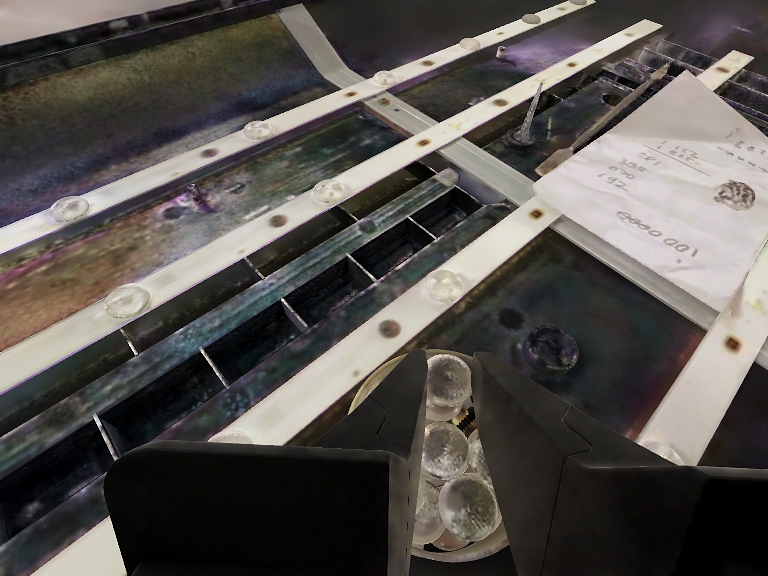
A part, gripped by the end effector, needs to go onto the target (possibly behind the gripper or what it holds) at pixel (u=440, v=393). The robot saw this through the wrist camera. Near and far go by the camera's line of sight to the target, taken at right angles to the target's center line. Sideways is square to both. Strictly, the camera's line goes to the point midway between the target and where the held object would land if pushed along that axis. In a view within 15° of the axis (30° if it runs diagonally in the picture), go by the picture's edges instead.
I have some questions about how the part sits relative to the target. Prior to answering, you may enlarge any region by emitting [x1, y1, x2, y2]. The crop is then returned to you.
[390, 320, 490, 420]
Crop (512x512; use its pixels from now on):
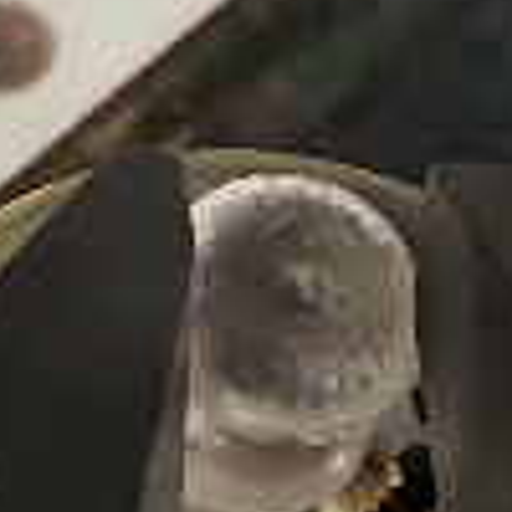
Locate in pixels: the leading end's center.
x=285, y=310
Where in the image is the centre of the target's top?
x=256, y=375
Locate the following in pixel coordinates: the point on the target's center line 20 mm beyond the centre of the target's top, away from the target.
x=315, y=241
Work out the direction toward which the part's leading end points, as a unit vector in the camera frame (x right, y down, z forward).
[0.01, 0.50, 0.86]
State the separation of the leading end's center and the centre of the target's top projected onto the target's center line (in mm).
10.3
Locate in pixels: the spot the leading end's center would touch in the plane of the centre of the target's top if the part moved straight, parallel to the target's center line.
x=257, y=374
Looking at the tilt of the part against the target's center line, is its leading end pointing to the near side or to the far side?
Far side
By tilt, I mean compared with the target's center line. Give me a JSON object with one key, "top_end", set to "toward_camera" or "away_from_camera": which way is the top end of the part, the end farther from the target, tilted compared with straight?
{"top_end": "toward_camera"}
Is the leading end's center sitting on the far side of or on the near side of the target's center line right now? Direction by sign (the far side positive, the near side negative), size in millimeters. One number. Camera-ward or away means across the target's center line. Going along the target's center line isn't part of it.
0.1
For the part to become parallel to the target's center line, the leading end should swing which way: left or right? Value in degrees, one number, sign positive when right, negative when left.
0
